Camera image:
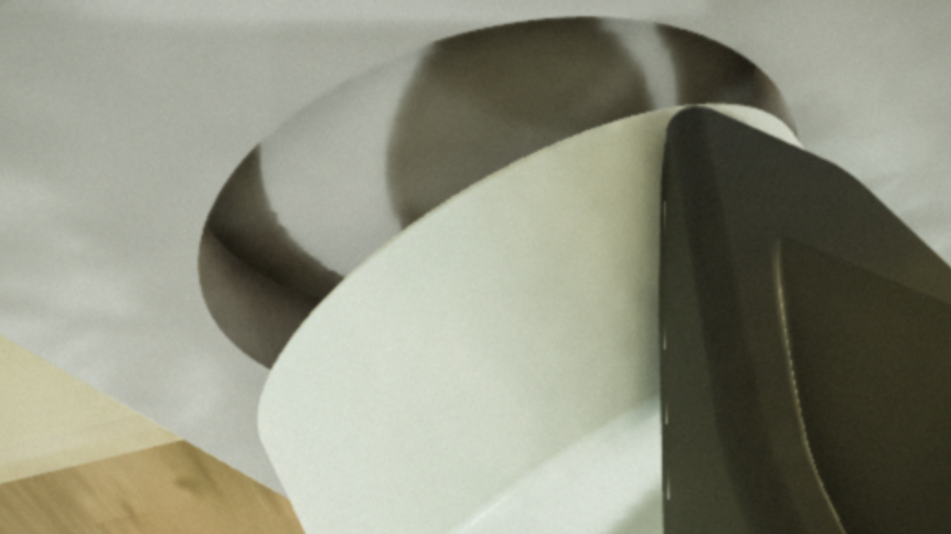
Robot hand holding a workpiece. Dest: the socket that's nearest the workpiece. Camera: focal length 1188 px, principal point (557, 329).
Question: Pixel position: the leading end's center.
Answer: (539, 308)

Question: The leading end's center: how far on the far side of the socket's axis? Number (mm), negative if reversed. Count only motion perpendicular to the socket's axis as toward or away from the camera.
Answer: -0.5

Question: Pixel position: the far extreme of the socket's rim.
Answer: (551, 378)

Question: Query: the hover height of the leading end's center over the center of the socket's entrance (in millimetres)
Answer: 6.5 mm

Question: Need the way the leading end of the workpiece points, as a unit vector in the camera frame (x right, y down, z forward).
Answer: [-0.48, -0.81, 0.35]

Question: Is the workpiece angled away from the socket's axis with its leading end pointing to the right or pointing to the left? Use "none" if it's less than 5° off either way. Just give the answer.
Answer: Left

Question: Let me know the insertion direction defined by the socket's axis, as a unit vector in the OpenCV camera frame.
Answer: [-0.25, -0.83, 0.49]

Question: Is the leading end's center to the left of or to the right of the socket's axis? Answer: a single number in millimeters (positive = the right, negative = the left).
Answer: 0.7

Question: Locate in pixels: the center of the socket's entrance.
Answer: (510, 245)

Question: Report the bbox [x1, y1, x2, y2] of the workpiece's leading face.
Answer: [256, 100, 796, 469]

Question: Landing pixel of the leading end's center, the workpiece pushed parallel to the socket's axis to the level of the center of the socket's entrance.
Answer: (519, 239)

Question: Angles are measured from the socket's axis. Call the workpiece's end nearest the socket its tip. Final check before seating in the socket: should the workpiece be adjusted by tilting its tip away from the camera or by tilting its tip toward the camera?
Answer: It should be adjusted by tilting its tip 9° away from the camera.

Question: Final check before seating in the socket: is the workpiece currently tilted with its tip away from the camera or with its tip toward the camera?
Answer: It is tilted with its tip 9° toward the camera.

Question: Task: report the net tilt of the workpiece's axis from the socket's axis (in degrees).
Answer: 15°
